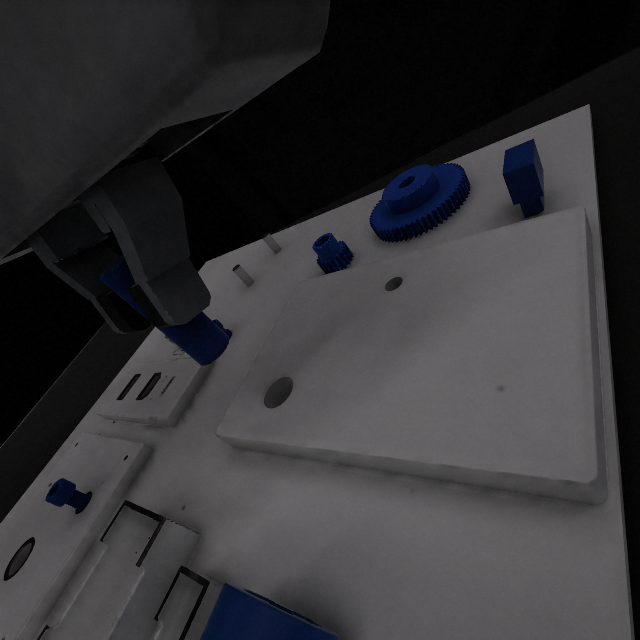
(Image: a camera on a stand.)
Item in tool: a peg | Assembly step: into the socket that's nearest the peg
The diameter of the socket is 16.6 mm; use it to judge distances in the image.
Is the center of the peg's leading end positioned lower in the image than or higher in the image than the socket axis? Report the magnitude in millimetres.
4.6 mm lower
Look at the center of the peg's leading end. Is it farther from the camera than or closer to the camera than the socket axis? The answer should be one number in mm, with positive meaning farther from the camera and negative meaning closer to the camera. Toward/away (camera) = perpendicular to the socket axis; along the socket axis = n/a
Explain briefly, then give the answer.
Leading end at (214, 350), socket at (278, 392)
Gap along the axis ≈ 35.0 mm
Pushed straight in, it lands at (268, 396)
Its miss has a component of 4.7 px farther from the camera
Scale that way ≈ 1.21 px/mm
Offset = 4.7 / 1.21 = 3.9 mm
Final answer: 3.9
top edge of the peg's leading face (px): (228, 336)
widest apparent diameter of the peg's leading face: 40 px
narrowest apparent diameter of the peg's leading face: 16 px
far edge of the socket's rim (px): (270, 385)
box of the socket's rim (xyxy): [263, 376, 292, 408]
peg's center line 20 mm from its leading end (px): (179, 318)
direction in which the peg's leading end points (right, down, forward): [0.54, 0.67, 0.51]
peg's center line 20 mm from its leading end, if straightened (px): (178, 319)
